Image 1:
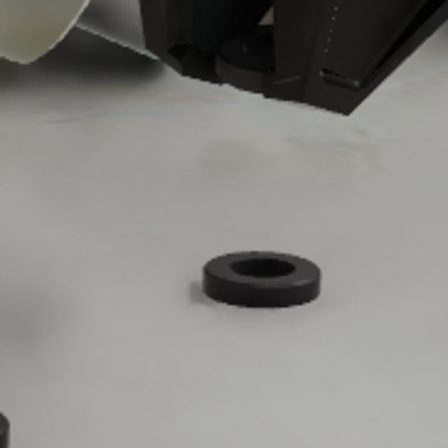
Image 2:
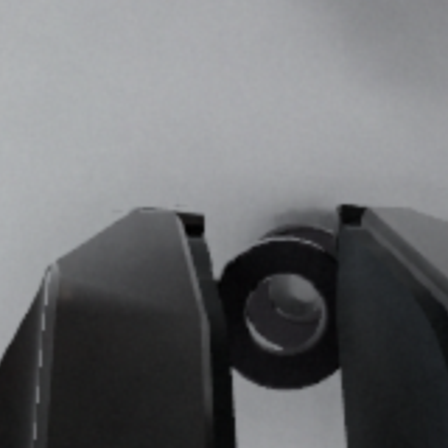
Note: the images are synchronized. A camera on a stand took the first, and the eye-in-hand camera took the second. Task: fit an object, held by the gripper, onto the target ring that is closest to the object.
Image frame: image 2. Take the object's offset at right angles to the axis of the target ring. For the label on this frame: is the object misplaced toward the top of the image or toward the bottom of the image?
Top
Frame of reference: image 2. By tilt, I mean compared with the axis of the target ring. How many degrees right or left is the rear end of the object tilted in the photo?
5° left.
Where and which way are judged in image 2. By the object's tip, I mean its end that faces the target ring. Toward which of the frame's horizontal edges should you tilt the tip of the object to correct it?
Toward the top edge
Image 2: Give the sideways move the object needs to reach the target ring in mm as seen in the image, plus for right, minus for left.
+4.7 mm
